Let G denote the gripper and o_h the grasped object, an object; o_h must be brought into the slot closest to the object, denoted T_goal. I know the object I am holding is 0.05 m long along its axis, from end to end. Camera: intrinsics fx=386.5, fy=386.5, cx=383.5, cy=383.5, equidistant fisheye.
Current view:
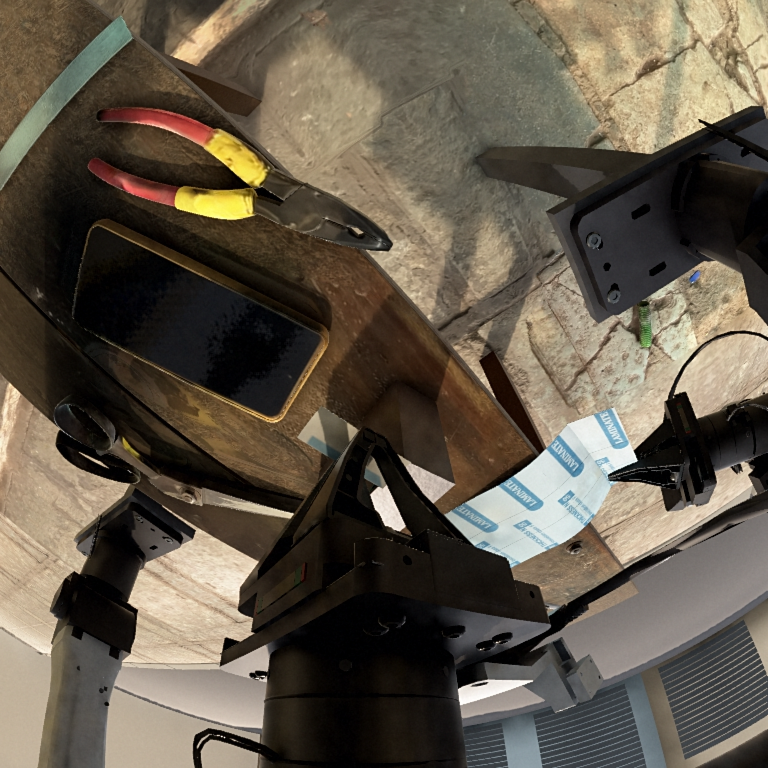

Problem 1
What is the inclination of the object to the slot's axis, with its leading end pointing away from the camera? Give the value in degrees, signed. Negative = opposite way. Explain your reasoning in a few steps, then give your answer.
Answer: Leading end at (396,475)
50 mm back along its center line: (309,421)
If it were straight, that would be at (305,431)
The difference has a component of 2.0 px farther from the camera
At about 0.48 px/mm, that's 2.0 / 0.48 = 4.2 mm
Its back end leans asin(4.2 / 50) = 5° that way, so its leading end points closer to the camera
So: -5

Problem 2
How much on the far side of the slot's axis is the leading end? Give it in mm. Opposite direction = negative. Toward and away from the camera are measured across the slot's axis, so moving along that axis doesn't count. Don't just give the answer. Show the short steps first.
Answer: Leading end at (396,475), slot at (382,476)
Gap along the axis ≈ 1.0 mm
Pushed straight in, it lands at (398,475)
Its miss has a component of 13.9 px closer to the camera
Scale that way ≈ 0.89 px/mm
Offset = 13.9 / 0.89 = 15.6 mm
So: -15.6

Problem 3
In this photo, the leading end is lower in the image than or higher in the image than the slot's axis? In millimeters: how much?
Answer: higher, 3.8 mm
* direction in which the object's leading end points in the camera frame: [0.80, 0.55, 0.24]
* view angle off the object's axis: 67 degrees
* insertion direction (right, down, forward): [0.82, 0.47, 0.33]
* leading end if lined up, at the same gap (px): (381,476)
